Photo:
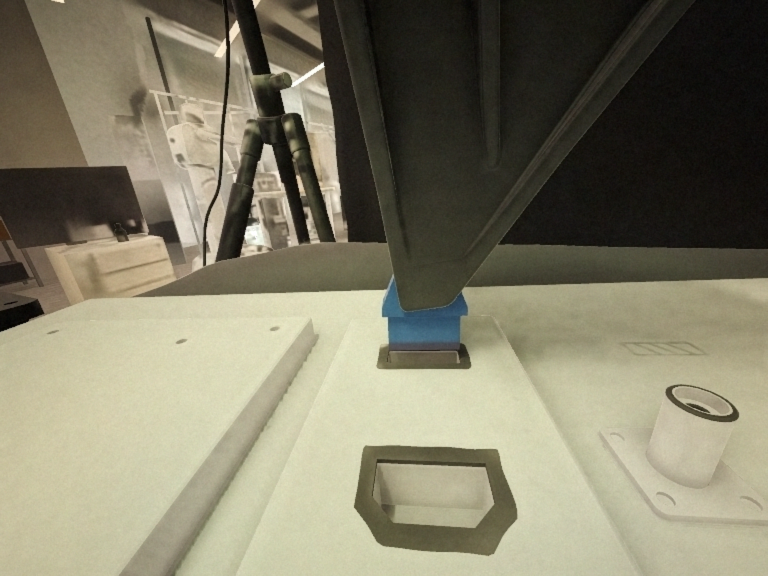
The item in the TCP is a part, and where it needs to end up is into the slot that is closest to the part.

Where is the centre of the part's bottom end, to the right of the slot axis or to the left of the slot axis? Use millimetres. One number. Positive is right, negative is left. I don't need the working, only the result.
0.1

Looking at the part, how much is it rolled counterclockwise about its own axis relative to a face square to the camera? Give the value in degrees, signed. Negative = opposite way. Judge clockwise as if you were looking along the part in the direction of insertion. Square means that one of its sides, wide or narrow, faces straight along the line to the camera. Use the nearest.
5

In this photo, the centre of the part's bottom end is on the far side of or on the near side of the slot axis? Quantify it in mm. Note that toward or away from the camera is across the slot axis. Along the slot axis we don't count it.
Far side, 0.1 mm

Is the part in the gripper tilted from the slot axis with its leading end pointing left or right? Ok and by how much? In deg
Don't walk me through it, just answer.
Left, 1°

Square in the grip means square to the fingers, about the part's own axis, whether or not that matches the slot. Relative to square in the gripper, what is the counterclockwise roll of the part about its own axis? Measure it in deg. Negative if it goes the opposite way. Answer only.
5

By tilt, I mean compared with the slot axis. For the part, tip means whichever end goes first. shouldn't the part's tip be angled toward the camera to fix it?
no

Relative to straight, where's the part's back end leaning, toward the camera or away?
It's leaning away from the camera.

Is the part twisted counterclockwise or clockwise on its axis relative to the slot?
Counterclockwise

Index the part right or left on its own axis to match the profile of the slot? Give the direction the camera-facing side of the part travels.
Left

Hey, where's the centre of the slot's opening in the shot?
(422, 355)

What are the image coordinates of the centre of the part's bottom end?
(422, 345)

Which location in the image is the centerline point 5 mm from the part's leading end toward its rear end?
(422, 327)

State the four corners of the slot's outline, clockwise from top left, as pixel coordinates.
(388, 348), (457, 347), (461, 363), (386, 363)

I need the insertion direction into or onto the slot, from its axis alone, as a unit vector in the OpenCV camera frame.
[0.07, 0.94, 0.34]

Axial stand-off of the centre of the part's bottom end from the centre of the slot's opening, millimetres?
3.2 mm

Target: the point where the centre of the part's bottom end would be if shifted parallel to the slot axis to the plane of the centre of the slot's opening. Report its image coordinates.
(423, 355)
